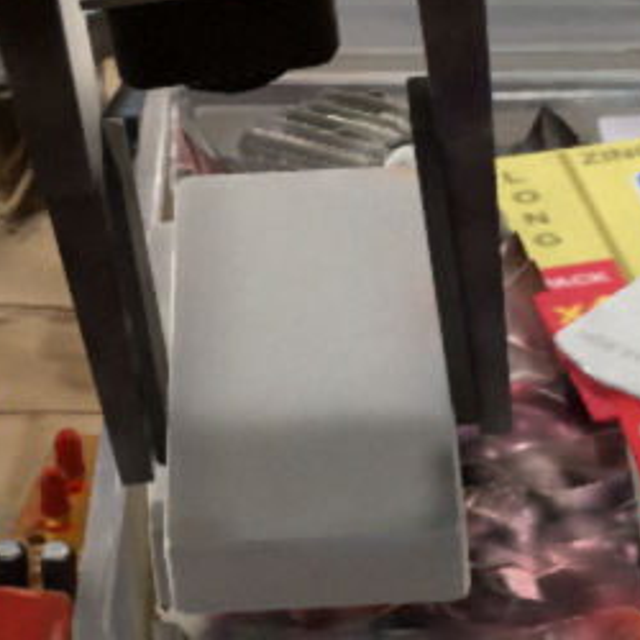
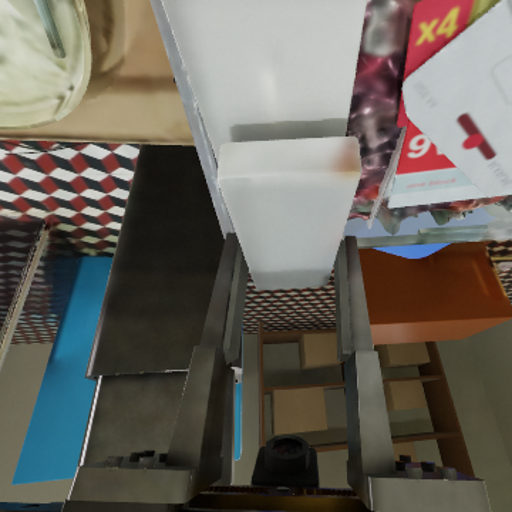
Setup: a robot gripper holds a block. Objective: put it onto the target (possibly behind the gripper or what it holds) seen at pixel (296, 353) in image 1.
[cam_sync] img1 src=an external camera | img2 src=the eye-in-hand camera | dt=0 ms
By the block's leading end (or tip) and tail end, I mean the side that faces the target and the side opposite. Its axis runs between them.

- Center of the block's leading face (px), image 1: [315, 405]
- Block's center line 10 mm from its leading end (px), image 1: [312, 340]
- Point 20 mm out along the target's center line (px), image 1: [290, 224]
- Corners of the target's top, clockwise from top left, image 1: [144, 215], [431, 202], [472, 515], [140, 531]
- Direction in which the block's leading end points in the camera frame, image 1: [0.04, 0.86, 0.51]
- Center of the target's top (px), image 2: [279, 144]
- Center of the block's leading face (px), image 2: [291, 225]
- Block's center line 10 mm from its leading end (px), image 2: [292, 249]
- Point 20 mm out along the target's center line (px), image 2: [282, 195]
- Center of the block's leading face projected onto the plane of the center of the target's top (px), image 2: [289, 205]
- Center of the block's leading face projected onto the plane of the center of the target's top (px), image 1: [318, 470]
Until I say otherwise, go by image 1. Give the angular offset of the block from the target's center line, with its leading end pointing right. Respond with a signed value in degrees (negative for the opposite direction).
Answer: 0
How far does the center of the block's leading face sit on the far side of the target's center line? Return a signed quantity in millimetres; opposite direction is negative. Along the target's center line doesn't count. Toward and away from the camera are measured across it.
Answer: -30.1
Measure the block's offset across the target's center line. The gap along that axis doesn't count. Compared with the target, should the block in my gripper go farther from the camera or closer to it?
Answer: It should go farther from the camera.
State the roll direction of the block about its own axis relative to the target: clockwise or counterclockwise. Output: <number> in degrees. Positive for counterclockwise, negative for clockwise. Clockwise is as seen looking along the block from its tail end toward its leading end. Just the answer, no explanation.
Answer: -1
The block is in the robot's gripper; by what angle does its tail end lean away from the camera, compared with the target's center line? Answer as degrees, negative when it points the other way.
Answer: -4
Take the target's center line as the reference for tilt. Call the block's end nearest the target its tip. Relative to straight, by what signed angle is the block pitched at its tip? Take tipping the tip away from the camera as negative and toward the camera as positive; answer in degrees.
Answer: -4°
